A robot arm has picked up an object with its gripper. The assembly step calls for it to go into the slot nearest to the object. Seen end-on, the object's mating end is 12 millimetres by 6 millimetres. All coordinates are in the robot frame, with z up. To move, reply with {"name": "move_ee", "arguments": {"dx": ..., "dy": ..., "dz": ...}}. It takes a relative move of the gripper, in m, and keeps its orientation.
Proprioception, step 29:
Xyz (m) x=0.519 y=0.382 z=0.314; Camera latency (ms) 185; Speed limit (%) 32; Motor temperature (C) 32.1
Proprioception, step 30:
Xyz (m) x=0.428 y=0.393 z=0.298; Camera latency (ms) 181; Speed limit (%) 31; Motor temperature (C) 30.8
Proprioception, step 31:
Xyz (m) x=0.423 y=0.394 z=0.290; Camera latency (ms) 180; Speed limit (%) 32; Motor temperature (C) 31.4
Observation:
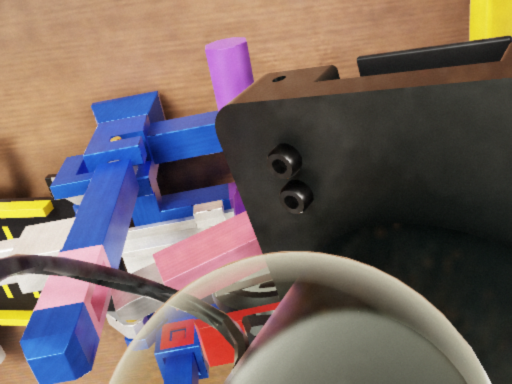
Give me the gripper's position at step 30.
x=0.428 y=0.393 z=0.298
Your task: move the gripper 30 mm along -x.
{"name": "move_ee", "arguments": {"dx": -0.030, "dy": 0.000, "dz": 0.000}}
